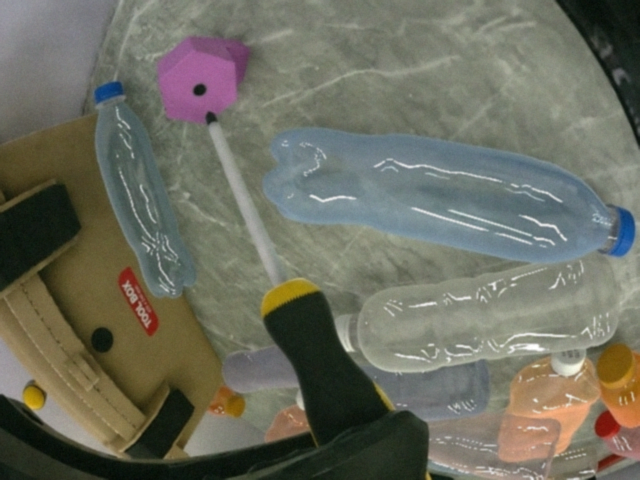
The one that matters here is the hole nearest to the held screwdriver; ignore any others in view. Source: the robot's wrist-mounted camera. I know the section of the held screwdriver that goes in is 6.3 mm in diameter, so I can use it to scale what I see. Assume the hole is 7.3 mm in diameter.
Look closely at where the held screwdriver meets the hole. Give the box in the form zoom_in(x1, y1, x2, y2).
zoom_in(150, 60, 250, 160)
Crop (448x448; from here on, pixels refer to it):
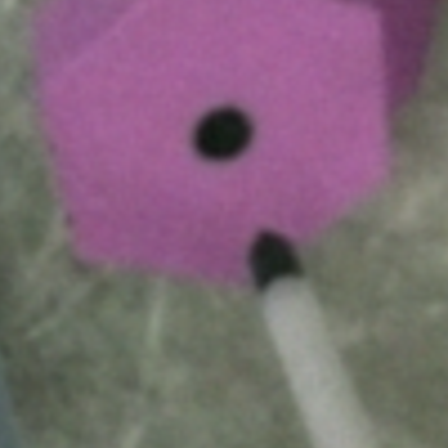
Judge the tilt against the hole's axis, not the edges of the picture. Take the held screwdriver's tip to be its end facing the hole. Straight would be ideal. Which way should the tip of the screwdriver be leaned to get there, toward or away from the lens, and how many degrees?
Away from the lens, 5°
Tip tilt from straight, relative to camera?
5° toward the camera.
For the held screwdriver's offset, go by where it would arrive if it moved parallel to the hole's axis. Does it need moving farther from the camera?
No.
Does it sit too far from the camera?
Yes.
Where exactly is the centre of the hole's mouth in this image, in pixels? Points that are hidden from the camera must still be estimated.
(223, 134)
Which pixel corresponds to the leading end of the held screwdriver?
(263, 235)
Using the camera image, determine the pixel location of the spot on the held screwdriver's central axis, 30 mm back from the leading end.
(329, 404)
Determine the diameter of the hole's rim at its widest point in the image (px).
58 px
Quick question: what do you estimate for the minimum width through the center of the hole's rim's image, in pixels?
48 px
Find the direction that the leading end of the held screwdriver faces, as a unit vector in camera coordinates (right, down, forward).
[-0.45, -0.82, 0.35]
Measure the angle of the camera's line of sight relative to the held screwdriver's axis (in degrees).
38°
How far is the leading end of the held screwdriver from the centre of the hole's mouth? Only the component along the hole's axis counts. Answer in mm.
24 mm
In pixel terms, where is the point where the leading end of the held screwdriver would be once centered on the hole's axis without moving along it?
(254, 223)
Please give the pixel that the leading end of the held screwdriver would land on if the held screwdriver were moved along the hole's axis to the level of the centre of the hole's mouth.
(230, 145)
